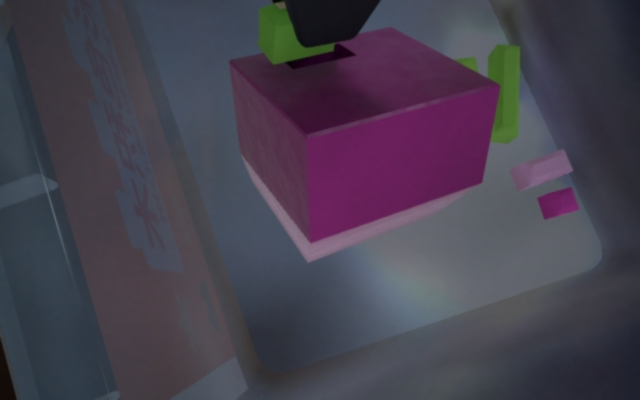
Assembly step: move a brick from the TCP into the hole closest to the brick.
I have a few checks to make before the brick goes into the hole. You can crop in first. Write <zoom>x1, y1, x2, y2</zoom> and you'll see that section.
<zoom>220, 0, 420, 200</zoom>
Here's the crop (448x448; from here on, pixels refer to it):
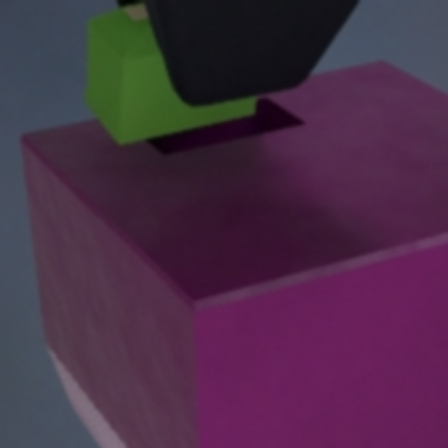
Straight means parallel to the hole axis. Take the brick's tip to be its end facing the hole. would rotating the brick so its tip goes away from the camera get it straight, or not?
no
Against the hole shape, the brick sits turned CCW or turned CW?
CCW
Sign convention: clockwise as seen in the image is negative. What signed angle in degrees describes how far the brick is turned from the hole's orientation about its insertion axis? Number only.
3
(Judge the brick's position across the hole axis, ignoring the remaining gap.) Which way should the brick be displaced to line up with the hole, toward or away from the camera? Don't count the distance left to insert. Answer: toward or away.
away
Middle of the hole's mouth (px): (217, 124)
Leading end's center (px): (170, 108)
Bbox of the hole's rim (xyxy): [128, 97, 307, 155]
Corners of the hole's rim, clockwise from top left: (128, 125), (266, 97), (307, 123), (164, 155)
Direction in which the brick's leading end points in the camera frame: [-0.11, 0.66, 0.74]
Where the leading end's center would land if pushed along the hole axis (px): (172, 144)
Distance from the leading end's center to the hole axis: 7.2 mm
